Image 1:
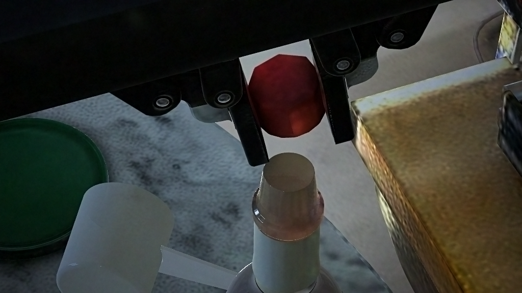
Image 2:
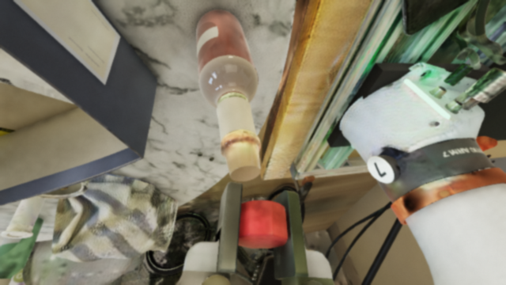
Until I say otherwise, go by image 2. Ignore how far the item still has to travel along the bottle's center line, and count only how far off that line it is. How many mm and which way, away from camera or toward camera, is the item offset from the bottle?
5.9 mm toward the camera.
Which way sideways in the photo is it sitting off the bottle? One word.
right
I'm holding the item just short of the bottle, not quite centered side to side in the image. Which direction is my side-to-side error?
Rightward.
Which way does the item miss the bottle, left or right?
right
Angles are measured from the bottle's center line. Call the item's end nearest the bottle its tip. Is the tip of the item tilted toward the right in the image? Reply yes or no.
yes
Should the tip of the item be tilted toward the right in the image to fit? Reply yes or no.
no
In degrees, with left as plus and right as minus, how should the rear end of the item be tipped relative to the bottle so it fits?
-11.2°
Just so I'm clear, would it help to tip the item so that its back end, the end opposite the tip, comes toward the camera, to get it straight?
No
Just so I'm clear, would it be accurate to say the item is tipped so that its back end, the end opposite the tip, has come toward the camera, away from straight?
Yes
